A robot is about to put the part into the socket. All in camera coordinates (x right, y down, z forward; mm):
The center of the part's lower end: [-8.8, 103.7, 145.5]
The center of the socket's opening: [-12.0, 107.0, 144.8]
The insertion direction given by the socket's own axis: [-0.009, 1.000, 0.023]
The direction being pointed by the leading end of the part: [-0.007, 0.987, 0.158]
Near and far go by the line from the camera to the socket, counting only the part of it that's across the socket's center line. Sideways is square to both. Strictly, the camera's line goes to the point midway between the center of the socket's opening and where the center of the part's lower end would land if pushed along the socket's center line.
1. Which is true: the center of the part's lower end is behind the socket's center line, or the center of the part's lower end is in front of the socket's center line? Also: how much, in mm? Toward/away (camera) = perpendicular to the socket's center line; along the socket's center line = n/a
0 mm
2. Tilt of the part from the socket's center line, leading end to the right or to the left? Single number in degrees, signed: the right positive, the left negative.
+1
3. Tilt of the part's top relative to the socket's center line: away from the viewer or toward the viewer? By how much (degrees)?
Toward, 8 degrees
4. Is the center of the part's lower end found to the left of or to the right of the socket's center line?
Right
